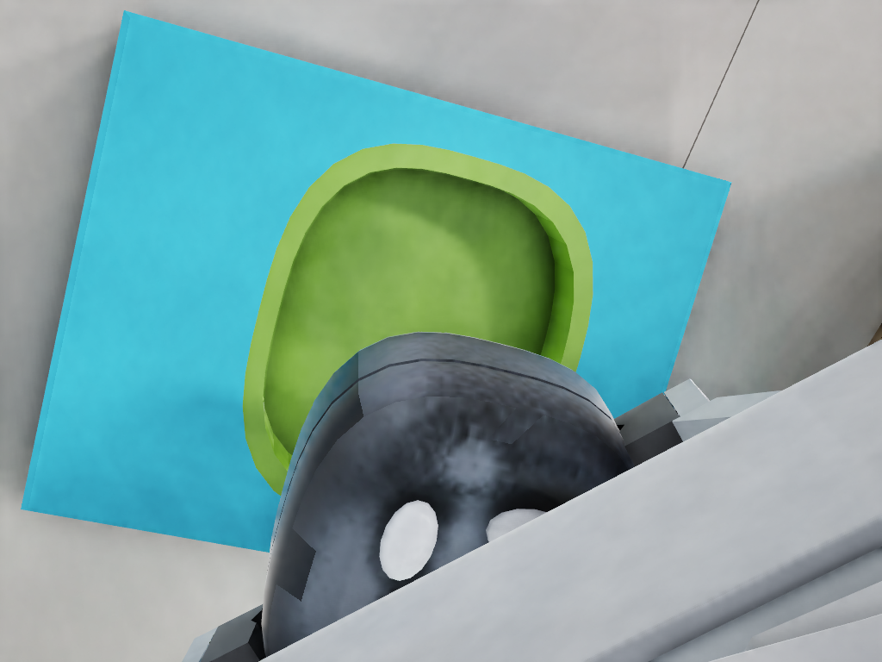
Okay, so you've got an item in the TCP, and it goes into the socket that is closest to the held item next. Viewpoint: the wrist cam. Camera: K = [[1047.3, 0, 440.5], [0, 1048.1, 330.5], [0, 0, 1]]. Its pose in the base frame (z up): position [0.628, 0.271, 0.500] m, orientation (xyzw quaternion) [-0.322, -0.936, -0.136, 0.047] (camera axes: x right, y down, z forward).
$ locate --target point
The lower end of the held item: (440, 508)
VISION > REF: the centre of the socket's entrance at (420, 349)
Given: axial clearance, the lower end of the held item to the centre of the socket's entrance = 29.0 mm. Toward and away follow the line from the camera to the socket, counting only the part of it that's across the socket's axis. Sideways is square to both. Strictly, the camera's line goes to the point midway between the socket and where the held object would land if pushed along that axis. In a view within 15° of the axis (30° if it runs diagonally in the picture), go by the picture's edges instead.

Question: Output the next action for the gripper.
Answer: Swing the item's tail end 9° right and 5° toward the camera, pivoting on its leading end. Shift the item 10.6 mm right and 18.3 mm toward the camera. Then push it straight in.
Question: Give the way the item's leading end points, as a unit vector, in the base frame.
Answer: [-0.17, -0.06, -0.98]
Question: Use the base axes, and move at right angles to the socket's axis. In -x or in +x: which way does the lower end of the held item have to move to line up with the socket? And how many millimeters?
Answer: 13.7 mm -x
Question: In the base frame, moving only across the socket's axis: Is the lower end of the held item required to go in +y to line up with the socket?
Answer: no
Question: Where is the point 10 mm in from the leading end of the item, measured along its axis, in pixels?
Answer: (444, 540)
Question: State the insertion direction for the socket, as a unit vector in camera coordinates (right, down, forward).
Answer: [-0.18, -0.22, 0.96]
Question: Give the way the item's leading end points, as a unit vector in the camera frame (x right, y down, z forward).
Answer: [-0.08, -0.37, 0.93]
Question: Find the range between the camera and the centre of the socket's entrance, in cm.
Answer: 20.5 cm
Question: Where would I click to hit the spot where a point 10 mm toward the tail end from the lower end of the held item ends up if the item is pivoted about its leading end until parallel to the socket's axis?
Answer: (451, 531)
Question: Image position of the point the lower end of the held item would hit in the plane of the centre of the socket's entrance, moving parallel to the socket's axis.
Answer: (415, 452)
